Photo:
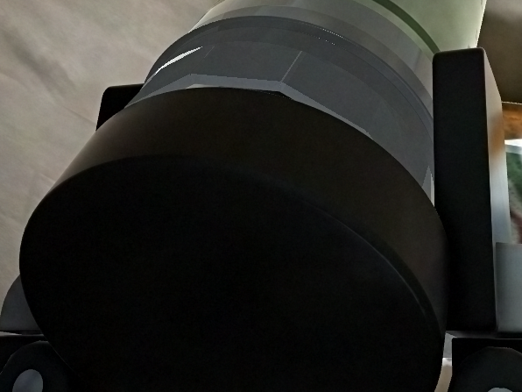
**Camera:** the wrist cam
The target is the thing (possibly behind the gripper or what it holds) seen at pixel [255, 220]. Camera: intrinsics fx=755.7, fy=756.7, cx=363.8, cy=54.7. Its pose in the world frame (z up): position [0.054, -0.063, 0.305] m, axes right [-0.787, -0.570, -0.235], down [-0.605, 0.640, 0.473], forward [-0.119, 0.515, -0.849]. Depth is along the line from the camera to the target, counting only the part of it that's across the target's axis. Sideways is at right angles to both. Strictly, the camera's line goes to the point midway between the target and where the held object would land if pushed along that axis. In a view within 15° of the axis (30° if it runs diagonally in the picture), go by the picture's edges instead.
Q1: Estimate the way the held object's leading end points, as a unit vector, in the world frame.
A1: [0.06, 0.00, -1.00]

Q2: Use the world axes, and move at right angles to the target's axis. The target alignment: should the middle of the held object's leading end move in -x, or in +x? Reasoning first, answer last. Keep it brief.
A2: Move right ≈ -1.9 mm, along [-0.98, -0.20, 0.00]
Move away from the camera ≈ -1.7 mm, along [-0.20, 0.98, 0.00]
x: -1.9 × -0.98 + -1.7 × -0.2 = 2.2 mm
Final answer: +x

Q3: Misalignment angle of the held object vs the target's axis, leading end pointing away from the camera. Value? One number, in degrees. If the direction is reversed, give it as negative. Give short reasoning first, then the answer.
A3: If it were straight, the held object would be seen about 48° from end-on
It's seen about 49° from end-on
Its rear end leans 49 - 48 = 1° away from the camera, so its leading end points toward the camera
Final answer: -1

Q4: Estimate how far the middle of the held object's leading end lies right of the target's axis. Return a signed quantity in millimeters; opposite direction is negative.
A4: 1.9

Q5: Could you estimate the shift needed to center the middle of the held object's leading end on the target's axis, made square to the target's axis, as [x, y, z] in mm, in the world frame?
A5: [2.2, -1.3, 0.0]

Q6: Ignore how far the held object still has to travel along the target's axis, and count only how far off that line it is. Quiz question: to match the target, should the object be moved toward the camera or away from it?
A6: Toward it

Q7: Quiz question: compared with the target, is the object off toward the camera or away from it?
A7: Away from it

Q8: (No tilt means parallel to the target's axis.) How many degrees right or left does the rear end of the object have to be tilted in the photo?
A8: 4° left.

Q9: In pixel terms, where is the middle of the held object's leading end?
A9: (257, 247)

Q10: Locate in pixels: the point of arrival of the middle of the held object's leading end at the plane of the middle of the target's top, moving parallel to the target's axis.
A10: (264, 234)

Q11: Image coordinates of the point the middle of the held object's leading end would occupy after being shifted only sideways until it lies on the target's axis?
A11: (248, 232)
